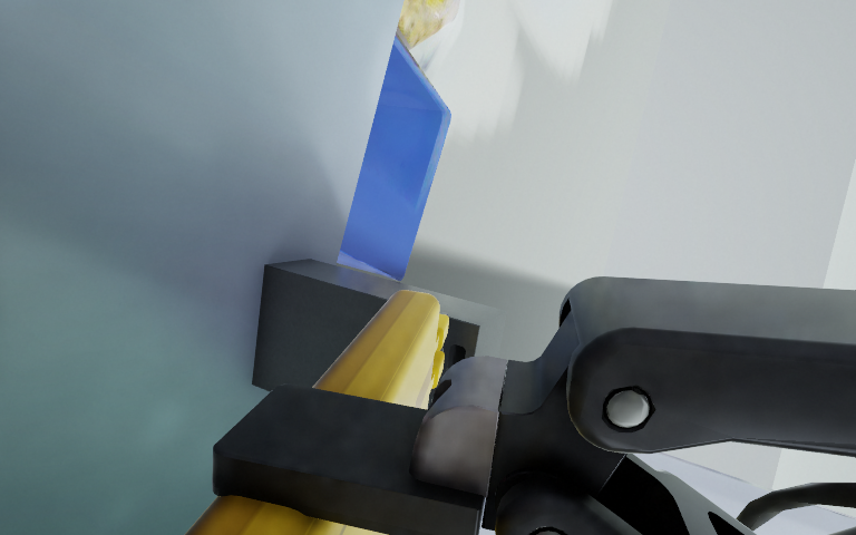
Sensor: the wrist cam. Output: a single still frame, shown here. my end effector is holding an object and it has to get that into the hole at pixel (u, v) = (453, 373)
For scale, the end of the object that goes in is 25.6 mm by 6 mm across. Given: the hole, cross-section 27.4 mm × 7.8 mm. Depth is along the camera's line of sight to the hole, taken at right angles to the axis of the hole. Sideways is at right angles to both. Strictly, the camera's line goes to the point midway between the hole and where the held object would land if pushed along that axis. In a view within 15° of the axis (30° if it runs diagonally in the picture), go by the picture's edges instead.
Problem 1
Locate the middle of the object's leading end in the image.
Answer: [442, 337]
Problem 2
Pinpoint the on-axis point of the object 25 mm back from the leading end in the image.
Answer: [433, 358]
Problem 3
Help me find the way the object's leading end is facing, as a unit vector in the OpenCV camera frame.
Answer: [0.17, -0.21, 0.96]
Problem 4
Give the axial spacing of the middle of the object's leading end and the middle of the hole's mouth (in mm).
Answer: 11 mm
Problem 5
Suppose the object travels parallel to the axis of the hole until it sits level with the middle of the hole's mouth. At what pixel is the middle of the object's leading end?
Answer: [452, 331]
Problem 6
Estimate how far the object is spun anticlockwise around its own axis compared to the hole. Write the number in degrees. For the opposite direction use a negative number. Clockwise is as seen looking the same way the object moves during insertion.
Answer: 2
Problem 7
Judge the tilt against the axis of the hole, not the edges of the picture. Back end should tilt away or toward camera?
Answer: away
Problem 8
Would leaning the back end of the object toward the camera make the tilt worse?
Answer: Yes
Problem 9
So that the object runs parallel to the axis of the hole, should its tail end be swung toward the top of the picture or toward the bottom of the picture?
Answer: Up
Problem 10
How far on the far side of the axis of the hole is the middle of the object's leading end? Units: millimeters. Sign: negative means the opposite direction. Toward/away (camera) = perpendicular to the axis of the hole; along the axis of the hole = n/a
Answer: -10
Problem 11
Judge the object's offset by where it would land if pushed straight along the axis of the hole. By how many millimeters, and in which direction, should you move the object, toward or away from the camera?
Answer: 10 mm away from the camera
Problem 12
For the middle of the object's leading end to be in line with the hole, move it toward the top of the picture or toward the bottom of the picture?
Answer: Down
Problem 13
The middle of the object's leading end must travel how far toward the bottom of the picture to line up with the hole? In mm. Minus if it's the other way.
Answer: 16
